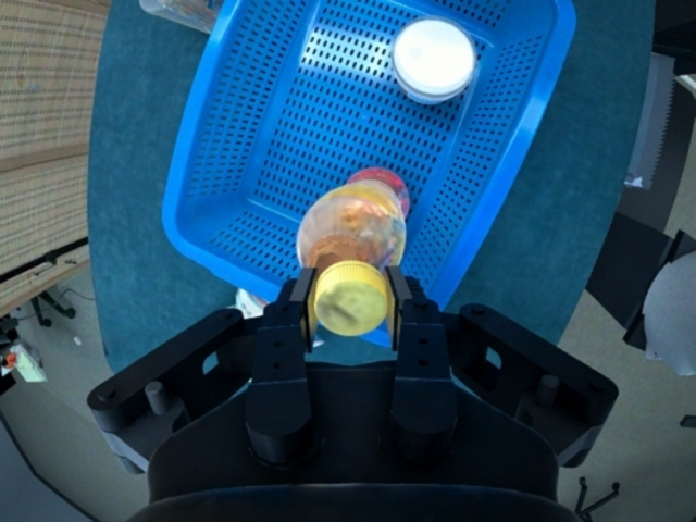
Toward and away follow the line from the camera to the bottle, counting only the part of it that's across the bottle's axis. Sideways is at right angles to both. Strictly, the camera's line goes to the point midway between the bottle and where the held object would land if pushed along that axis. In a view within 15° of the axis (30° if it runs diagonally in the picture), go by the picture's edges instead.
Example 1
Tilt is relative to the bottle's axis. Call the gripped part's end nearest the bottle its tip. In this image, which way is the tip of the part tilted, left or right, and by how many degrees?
Left, 12 degrees
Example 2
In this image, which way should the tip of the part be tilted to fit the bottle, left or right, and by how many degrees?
Right, 12 degrees
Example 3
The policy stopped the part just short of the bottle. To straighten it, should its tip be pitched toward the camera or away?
Its tip should be pitched away from the camera.
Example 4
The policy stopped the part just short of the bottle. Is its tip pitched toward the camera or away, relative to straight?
Its tip is pitched toward the camera.
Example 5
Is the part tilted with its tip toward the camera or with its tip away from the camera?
It's tilted 6° with its tip toward the camera.
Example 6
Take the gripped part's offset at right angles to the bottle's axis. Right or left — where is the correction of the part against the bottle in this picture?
Left
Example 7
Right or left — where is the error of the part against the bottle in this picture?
Right
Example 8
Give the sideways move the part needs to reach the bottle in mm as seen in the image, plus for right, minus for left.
-10.8 mm
